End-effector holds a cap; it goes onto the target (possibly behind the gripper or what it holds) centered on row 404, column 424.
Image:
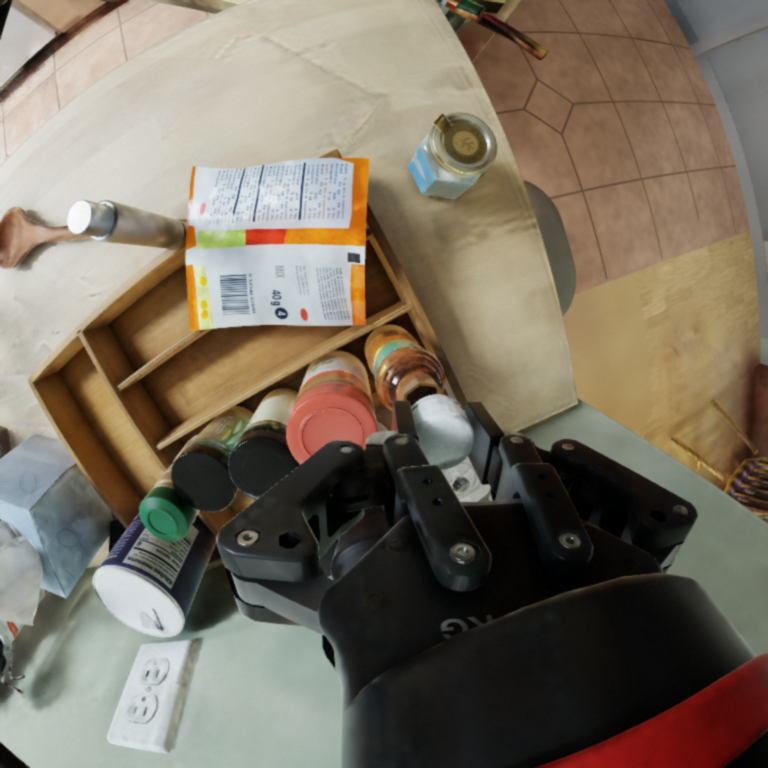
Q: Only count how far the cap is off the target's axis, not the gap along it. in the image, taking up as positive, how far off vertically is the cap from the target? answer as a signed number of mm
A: -3.2 mm
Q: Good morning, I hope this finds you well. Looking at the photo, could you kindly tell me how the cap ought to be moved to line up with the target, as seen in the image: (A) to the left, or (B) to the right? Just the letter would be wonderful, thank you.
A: A
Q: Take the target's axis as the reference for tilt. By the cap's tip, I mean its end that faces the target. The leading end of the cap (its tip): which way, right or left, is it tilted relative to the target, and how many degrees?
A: Right, 3.7°
